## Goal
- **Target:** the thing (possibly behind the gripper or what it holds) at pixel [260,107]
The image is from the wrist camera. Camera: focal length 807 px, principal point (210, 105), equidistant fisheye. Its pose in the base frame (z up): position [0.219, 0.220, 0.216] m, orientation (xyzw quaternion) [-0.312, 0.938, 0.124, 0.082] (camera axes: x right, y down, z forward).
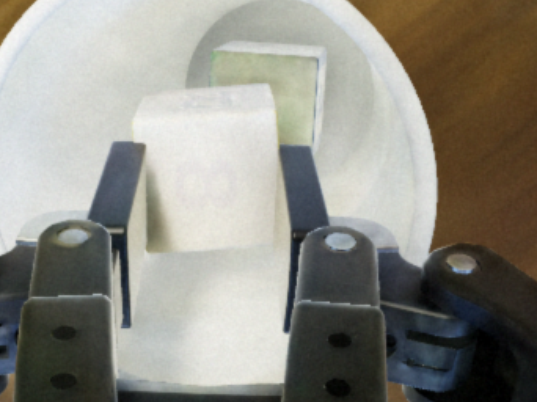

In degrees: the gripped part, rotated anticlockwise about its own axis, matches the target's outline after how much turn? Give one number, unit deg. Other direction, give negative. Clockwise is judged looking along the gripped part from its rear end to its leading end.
-7

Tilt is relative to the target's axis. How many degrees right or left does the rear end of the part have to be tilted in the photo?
12° left.

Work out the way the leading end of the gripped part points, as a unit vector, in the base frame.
[0.19, 0.10, -0.98]

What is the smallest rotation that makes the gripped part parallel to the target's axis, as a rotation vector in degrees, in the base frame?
[-6, 11, 0]

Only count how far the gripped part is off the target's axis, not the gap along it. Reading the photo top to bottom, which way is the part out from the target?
Toward the bottom

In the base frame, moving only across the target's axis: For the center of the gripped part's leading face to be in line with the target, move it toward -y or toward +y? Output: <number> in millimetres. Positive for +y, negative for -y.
-6.5

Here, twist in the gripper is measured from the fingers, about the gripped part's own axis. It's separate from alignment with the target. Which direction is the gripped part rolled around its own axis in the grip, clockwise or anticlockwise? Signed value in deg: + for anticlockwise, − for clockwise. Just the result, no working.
+6

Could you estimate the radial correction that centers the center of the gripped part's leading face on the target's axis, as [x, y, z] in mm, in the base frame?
[-2.8, -6.5, 0.0]

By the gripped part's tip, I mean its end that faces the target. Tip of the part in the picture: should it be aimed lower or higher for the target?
lower

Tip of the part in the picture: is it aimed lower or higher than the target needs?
higher

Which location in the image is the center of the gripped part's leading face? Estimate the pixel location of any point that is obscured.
(211, 147)

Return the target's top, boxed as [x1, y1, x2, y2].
[205, 49, 318, 166]

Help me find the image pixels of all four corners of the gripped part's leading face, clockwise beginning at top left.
(144, 91), (269, 81), (277, 200), (156, 209)

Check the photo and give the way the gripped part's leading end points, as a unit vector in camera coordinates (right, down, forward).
[0.02, -0.22, 0.98]

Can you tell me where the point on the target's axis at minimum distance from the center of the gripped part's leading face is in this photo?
(237, 133)

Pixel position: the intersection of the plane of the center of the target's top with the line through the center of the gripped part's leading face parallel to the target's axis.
(238, 120)

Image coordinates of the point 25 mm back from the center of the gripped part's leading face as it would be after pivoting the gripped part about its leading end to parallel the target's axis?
(184, 175)
